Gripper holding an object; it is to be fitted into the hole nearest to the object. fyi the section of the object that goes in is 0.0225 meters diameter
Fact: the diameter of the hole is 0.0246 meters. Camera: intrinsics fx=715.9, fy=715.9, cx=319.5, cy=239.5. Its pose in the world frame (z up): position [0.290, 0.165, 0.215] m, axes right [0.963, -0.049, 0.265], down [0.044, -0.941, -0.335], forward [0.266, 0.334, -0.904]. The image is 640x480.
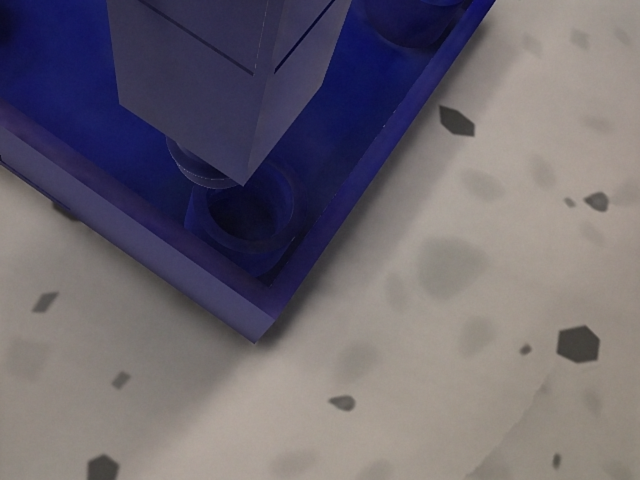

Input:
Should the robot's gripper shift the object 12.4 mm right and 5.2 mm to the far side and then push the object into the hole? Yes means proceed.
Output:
No. Swing the object's top 4° right, pivoting on its leading end. Then make that move, and push it straight in.

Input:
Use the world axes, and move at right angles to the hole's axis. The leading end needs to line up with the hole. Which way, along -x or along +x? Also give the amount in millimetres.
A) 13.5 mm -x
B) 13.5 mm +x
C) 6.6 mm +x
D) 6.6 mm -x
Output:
B

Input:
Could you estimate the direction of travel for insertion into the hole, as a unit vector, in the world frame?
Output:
[0.00, 0.00, -1.00]

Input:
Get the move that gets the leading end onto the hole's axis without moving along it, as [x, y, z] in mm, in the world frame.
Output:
[13.5, 0.8, 0.0]

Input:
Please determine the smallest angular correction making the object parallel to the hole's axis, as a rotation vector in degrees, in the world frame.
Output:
[1, 4, 0]

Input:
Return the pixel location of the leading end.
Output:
[217, 151]

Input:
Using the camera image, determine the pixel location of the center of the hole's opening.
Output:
[250, 198]

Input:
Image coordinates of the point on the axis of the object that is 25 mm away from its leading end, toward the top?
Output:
[224, 95]

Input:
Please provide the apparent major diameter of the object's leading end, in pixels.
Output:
87

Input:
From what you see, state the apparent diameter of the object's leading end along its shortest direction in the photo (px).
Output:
76

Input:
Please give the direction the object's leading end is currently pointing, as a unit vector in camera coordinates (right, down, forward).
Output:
[-0.19, 0.35, 0.92]

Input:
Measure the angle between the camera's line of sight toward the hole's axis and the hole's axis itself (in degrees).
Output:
25

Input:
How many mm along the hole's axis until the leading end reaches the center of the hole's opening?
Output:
29.3 mm

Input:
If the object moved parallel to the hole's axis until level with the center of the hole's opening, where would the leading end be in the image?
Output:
[202, 198]
